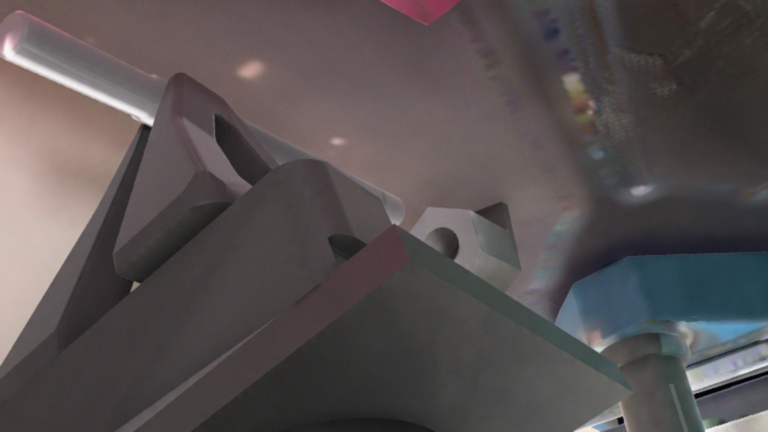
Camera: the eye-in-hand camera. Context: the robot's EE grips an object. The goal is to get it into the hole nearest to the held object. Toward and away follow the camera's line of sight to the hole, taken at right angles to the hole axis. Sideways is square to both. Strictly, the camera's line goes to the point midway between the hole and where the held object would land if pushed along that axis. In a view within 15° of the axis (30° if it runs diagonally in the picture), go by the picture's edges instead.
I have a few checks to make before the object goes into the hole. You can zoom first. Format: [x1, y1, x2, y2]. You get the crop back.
[330, 160, 480, 310]
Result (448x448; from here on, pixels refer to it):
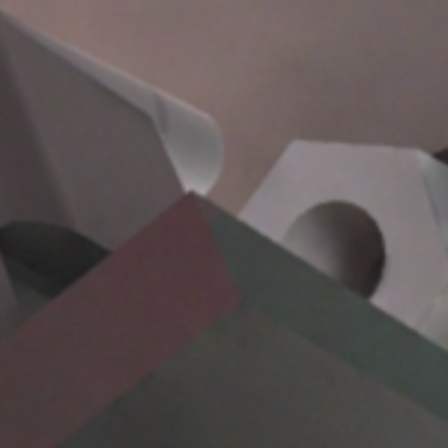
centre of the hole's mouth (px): [329, 261]
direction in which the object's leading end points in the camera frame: [0.53, 0.24, 0.81]
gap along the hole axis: 23.7 mm
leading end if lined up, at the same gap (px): [221, 213]
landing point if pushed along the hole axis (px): [292, 210]
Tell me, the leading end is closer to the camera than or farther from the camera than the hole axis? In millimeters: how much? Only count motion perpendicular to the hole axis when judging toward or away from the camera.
7.4 mm farther
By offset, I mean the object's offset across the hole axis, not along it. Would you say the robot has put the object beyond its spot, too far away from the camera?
Yes
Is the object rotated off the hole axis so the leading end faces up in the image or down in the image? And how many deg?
0.0°
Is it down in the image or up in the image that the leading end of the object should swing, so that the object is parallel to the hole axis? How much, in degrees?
0.0°
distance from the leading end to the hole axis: 8.2 mm
